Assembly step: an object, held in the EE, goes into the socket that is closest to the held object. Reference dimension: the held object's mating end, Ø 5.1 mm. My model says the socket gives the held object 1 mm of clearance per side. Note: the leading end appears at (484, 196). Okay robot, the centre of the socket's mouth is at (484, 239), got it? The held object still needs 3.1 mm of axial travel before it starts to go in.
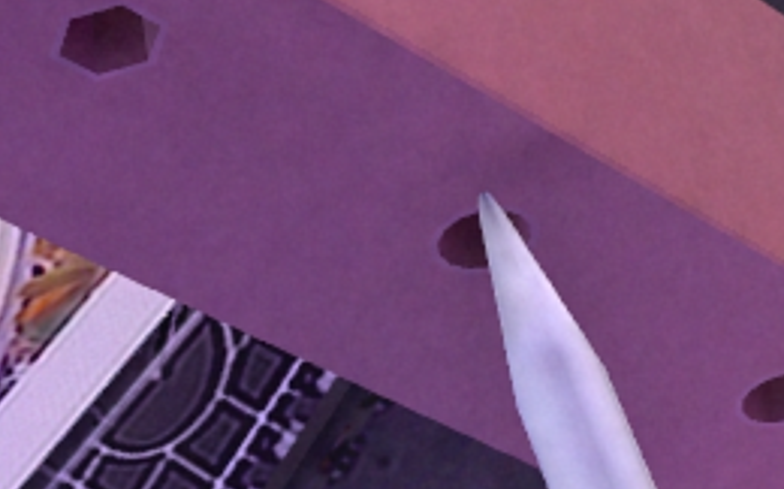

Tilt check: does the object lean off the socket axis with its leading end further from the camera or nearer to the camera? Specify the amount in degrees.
9° further

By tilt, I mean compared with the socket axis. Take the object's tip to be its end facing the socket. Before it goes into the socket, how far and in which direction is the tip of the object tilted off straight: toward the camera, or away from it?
9° away from the camera

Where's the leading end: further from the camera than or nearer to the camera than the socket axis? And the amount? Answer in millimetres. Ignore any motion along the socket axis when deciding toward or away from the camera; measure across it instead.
9.5 mm nearer

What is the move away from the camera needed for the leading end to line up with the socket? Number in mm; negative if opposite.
9.5

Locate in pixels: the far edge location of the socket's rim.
(490, 266)

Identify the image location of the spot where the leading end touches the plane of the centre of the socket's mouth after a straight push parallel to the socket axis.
(476, 162)

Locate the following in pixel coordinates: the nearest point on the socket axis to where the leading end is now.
(492, 273)
